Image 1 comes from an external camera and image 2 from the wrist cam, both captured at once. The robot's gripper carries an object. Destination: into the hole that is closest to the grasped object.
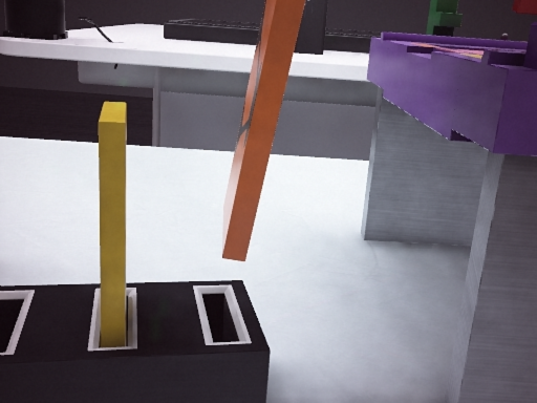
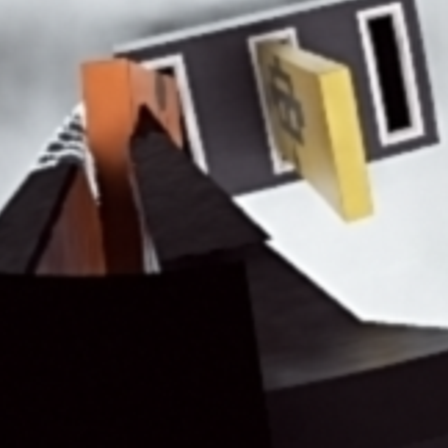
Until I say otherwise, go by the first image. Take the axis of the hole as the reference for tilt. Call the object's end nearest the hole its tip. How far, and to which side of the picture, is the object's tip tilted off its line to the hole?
7.8° to the left
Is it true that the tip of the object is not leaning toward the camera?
Yes
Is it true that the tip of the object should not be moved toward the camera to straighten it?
No
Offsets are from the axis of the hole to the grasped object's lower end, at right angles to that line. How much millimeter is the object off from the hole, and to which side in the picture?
3 mm to the right
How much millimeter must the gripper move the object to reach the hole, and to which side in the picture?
3 mm to the left
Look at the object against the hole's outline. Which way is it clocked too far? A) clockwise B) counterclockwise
A
